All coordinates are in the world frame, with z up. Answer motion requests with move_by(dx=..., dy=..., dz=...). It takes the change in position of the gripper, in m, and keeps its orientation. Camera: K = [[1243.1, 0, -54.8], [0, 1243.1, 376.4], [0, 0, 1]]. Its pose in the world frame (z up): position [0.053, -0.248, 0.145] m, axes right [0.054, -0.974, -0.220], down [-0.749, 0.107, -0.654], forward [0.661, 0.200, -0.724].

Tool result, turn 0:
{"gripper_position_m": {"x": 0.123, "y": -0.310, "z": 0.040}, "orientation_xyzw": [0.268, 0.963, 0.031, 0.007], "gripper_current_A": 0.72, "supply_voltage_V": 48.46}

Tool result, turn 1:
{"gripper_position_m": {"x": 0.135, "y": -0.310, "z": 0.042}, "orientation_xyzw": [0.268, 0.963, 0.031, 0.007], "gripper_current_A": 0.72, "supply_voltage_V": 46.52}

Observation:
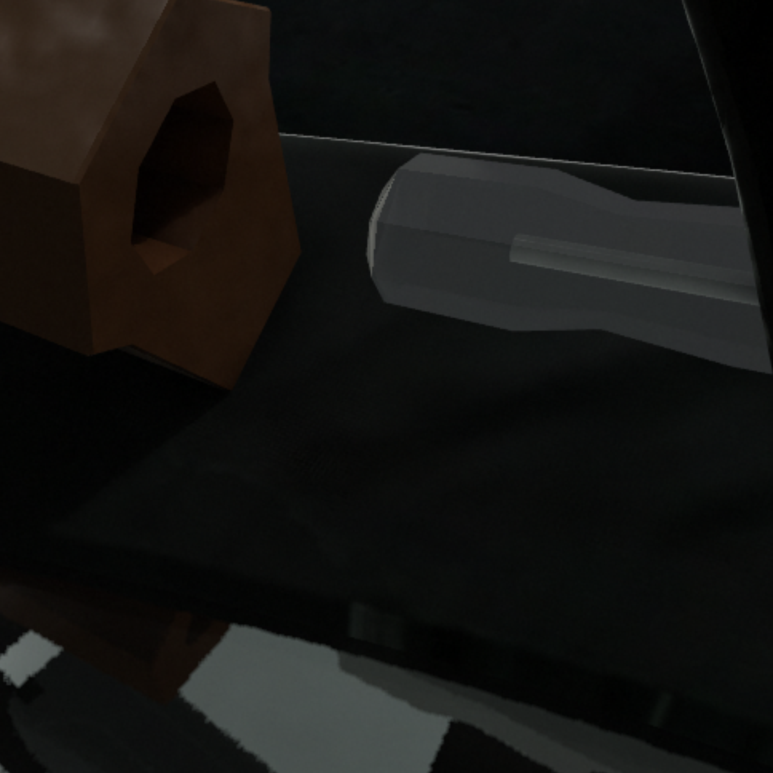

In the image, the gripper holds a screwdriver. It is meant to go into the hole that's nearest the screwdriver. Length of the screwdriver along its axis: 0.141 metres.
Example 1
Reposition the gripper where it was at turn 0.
move_by(dx=-0.012, dy=0.000, dz=-0.002)
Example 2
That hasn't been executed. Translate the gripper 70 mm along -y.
move_by(dx=0.000, dy=-0.070, dz=0.000)
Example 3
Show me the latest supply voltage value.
46.52 V
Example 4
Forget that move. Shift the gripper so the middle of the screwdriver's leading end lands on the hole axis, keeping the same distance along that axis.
move_by(dx=-0.004, dy=0.003, dz=0.003)
